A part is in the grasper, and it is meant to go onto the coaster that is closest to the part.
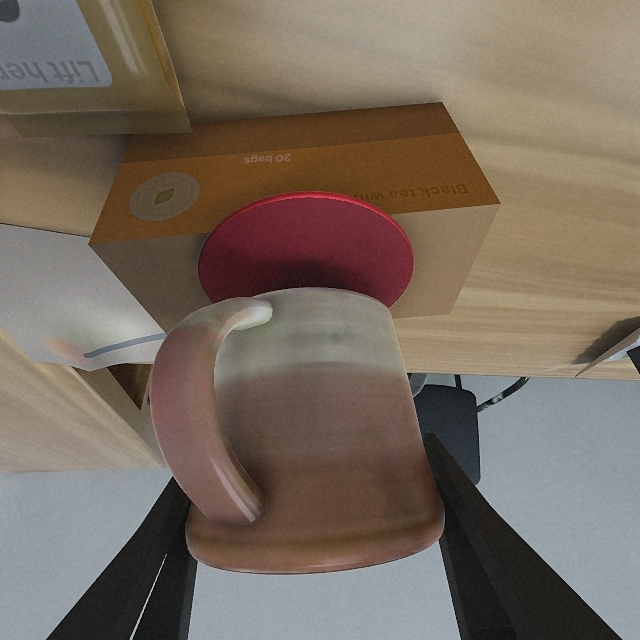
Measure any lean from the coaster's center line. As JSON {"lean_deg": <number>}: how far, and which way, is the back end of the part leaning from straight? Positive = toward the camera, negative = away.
{"lean_deg": -9}

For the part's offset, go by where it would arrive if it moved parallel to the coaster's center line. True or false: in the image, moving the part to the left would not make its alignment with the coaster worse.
False

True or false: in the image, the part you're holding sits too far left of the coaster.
True

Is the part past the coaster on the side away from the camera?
Yes

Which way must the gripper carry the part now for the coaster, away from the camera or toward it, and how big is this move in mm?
Toward the camera, 14.9 mm.
